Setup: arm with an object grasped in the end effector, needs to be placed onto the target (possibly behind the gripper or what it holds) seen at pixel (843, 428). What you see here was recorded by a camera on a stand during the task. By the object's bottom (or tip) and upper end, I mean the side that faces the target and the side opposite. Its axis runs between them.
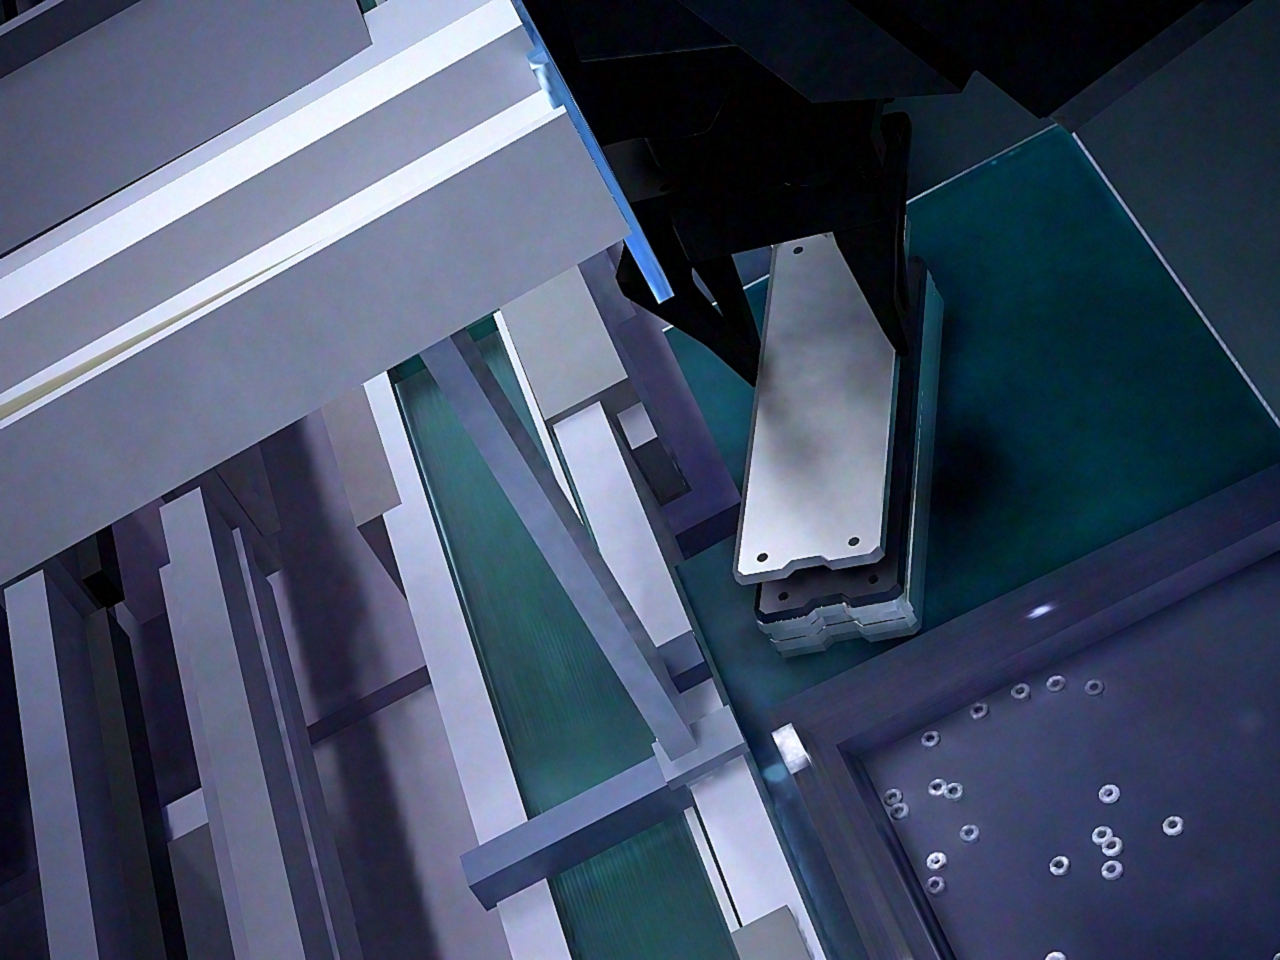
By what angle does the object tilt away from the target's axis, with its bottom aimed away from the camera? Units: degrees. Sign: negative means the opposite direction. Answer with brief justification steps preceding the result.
If it were straight, the object would be seen about 50° from end-on
It's seen about 49° from end-on
Its upper end leans 50 - 49 = 1° nearer to the camera, so its bottom points further from the camera
Final answer: 1

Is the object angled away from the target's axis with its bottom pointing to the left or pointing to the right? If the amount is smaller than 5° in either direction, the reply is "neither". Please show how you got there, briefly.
Bottom at (827, 393)
10 mm back along its center line: (817, 374)
If it were straight, that would be at (817, 374)
The difference has a component of 0.4 px to the right
At about 2.9 px/mm, that's 0.4 / 2.9 = 0.1 mm
Its upper end leans asin(0.1 / 10) = 1° that way, so its bottom points to the left
Final answer: neither

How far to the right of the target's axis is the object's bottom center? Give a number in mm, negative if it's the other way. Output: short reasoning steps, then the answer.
Bottom at (827, 393), target at (843, 428)
Gap along the axis ≈ 17.9 mm
Pushed straight on, it lands at (845, 428)
Its miss has a component of 1.8 px to the right
Scale that way ≈ 2.85 px/mm
Offset = 1.8 / 2.85 = 0.6 mm
Final answer: 0.6

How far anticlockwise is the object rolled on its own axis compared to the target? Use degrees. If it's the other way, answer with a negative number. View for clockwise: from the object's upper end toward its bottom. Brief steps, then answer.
Across its bottom, its midline runs from (757, 407) to (898, 380)
Matched to the target, that would run from (757, 407) to (898, 379)
So it's rolled about 0°
Final answer: 0

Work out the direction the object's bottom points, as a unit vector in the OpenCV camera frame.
[0.37, 0.66, 0.66]

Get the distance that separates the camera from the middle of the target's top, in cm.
102.7 cm
